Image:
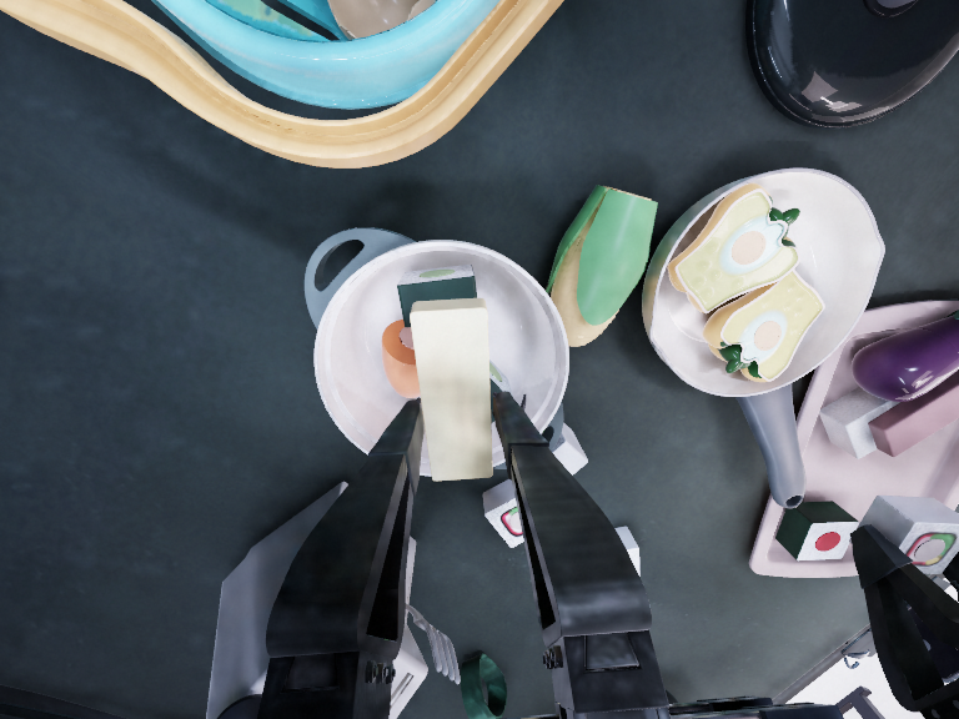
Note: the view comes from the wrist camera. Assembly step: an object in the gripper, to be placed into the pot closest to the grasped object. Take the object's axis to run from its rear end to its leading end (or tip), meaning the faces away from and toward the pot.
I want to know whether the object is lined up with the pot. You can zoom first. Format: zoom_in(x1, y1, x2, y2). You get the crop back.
zoom_in(200, 100, 710, 610)
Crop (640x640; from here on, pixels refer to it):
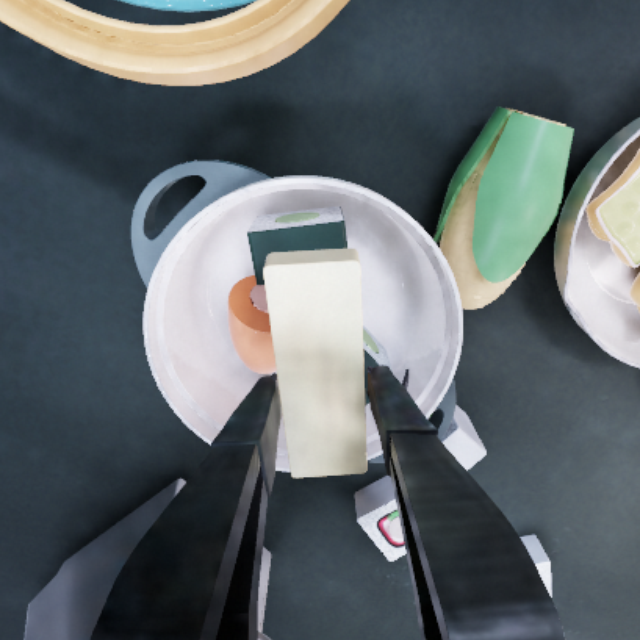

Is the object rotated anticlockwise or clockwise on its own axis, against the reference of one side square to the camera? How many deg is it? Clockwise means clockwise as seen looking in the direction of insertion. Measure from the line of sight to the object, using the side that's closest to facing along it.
anticlockwise, 4 degrees

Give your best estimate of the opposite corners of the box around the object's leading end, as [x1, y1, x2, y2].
[265, 247, 365, 457]

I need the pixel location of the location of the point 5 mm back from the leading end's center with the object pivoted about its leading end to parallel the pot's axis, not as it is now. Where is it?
[321, 371]

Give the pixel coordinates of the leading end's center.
[321, 364]

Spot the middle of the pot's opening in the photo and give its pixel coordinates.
[306, 342]

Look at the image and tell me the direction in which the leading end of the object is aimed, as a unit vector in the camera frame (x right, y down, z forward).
[-0.05, -0.48, 0.88]

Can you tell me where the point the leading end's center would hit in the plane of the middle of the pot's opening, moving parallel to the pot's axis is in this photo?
[320, 330]

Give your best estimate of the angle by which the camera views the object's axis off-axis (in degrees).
33 degrees

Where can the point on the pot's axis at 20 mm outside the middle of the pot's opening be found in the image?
[306, 366]

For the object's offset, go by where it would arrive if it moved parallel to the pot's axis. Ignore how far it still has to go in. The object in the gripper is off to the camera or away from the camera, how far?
To the camera, 4.7 mm.

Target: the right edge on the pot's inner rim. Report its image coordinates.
[458, 342]

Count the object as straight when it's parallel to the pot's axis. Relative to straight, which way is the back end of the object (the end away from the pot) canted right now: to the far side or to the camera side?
Far side
